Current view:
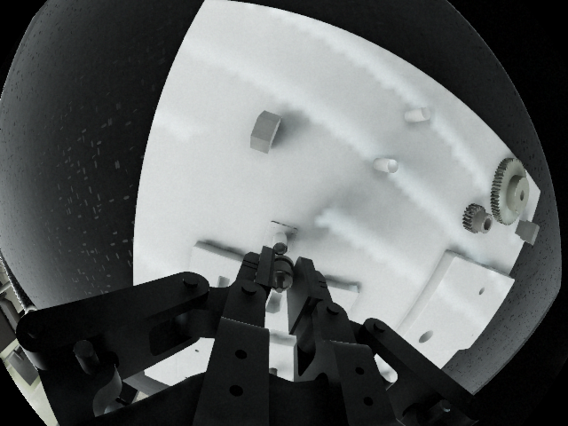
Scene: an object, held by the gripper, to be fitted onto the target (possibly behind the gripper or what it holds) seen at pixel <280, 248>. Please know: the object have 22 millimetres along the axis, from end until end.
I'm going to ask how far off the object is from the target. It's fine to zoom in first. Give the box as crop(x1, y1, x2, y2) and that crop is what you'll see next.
crop(250, 220, 350, 320)
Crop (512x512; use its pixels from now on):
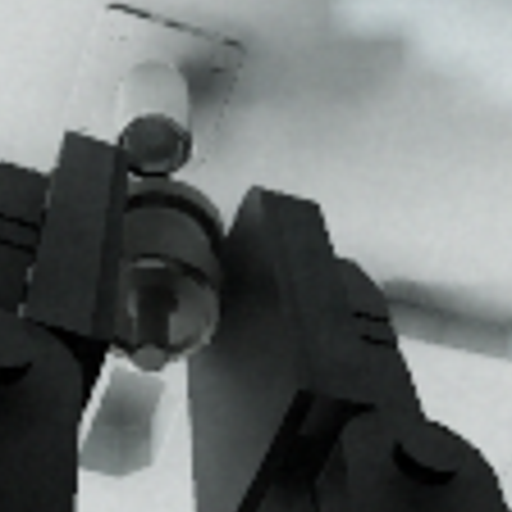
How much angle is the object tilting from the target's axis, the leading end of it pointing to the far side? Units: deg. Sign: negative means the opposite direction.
-3
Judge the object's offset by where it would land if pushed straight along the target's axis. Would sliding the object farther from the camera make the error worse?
Yes
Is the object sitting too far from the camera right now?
Yes
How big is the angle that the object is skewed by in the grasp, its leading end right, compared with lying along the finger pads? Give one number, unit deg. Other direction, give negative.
0
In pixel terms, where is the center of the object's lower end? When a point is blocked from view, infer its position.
[156, 233]
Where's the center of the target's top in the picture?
[153, 146]
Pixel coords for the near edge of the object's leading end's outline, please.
[155, 174]
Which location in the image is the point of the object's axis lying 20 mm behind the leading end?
[150, 344]
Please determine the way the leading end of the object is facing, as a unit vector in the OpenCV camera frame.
[0.01, -0.32, 0.95]
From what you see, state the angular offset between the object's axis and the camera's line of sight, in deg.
32 deg
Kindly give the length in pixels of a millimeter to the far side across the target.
8.4
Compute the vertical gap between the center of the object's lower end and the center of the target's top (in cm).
0.23 cm
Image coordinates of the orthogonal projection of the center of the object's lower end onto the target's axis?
[153, 155]
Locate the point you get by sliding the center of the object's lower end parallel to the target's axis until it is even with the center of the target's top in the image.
[156, 222]
